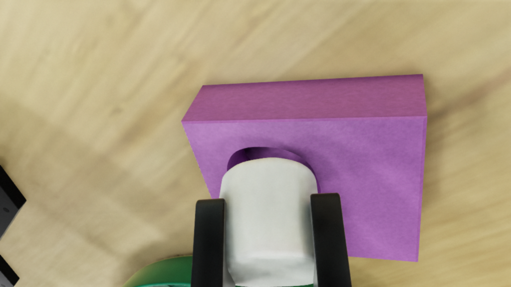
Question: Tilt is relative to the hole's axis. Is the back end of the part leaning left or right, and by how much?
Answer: Right, 16°
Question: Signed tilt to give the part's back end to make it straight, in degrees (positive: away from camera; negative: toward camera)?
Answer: -13°
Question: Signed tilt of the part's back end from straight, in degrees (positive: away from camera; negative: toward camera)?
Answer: +13°
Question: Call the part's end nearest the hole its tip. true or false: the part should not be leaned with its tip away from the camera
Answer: false
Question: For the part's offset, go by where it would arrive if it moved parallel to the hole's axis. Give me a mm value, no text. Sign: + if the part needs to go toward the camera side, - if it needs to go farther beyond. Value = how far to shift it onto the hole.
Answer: -8.9
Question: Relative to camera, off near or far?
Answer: Near
